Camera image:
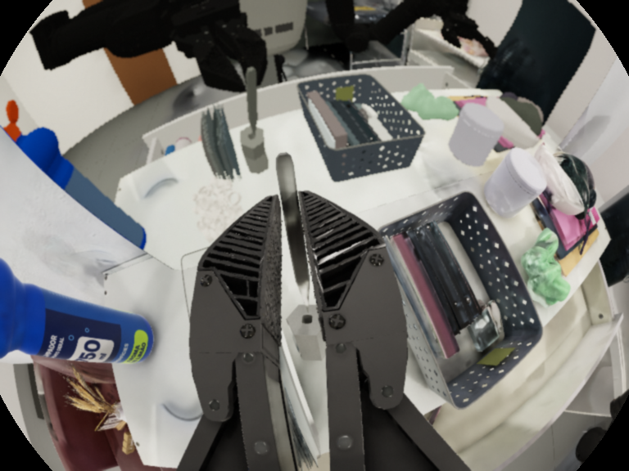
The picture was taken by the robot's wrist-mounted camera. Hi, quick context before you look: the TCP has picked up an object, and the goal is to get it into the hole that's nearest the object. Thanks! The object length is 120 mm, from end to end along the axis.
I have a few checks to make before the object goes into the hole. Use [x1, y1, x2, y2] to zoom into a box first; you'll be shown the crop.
[240, 260, 340, 360]
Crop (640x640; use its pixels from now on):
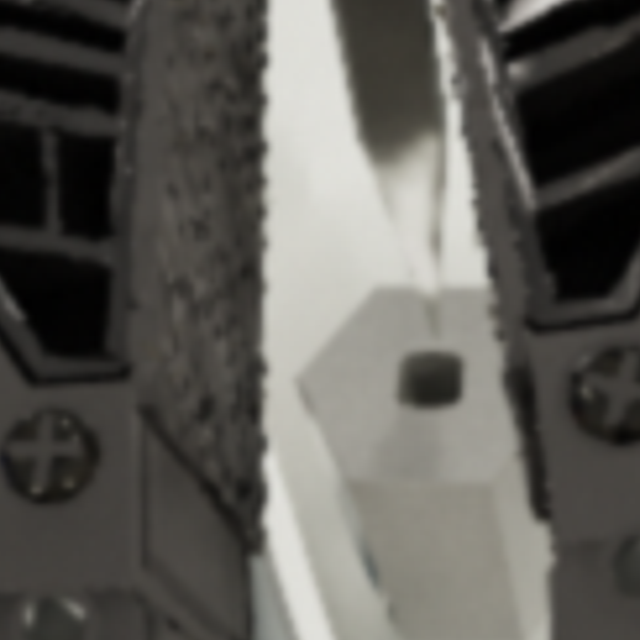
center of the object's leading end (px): (435, 317)
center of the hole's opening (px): (430, 379)
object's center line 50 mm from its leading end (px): (384, 22)
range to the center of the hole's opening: 19.5 cm
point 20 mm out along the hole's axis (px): (408, 282)
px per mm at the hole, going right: 8.1
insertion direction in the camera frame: [0.11, 0.80, 0.59]
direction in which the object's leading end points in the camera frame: [0.08, 0.79, 0.61]
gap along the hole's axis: 9.3 mm
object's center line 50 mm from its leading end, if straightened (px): (372, 13)
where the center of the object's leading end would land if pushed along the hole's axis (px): (445, 360)
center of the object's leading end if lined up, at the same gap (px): (420, 336)
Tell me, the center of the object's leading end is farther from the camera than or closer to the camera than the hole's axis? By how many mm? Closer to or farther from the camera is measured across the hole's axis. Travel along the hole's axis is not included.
farther, 2.4 mm
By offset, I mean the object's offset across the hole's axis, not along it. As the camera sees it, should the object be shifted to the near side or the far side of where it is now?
the near side
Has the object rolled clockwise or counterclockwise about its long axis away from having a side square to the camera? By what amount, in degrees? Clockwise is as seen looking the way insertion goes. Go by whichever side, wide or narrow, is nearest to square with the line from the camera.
Can't tell exactly from this view: somewhere between 17.0° clockwise and 12.0° counterclockwise. A closer look or another angle would help.
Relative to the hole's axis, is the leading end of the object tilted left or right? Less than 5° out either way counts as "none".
none
